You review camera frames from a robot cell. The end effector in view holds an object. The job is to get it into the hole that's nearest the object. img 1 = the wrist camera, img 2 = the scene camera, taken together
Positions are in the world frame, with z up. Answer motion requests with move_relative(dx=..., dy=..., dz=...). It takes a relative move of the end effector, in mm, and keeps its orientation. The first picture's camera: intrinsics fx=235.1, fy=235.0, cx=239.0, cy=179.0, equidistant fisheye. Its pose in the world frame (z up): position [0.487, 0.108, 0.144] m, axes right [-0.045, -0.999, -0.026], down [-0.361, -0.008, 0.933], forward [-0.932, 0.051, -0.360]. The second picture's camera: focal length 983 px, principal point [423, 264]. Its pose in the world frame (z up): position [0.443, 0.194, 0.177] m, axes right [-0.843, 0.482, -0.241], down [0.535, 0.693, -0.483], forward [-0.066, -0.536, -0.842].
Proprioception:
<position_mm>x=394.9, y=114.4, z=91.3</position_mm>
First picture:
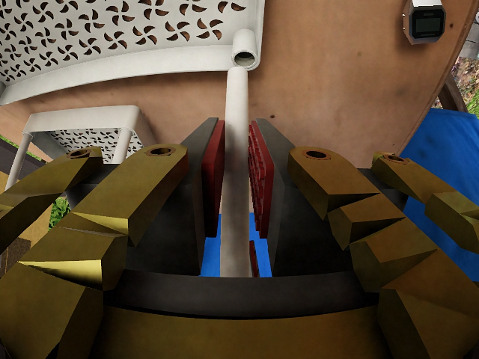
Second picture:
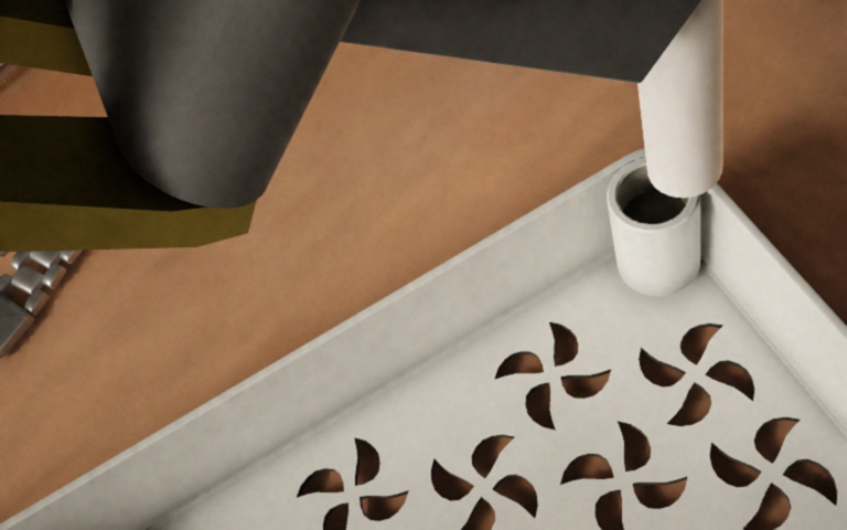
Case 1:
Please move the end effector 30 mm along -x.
move_relative(dx=-30.0, dy=0.0, dz=0.0)
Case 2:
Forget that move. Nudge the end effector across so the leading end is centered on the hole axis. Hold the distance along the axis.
move_relative(dx=3.8, dy=-4.2, dz=0.0)
